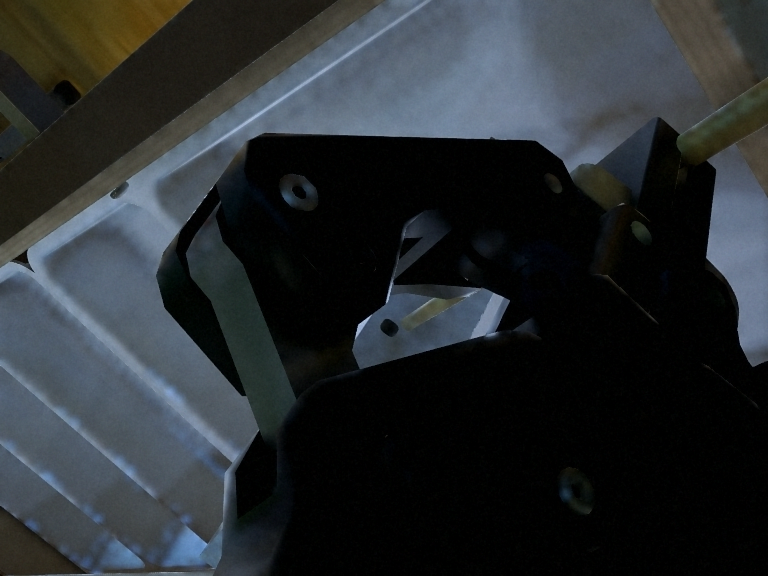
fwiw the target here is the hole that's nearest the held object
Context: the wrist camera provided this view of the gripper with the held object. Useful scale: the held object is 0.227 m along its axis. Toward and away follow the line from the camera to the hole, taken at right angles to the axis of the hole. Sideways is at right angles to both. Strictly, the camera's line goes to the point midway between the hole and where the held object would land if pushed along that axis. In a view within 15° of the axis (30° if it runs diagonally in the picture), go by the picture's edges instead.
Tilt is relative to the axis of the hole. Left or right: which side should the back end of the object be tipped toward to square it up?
Left
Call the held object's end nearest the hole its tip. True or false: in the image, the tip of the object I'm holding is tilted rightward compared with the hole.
False
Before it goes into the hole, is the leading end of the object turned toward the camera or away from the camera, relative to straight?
away
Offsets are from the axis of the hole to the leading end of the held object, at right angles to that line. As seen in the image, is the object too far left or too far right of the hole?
Too far right
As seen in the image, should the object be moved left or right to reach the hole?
Left
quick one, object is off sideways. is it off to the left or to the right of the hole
to the right
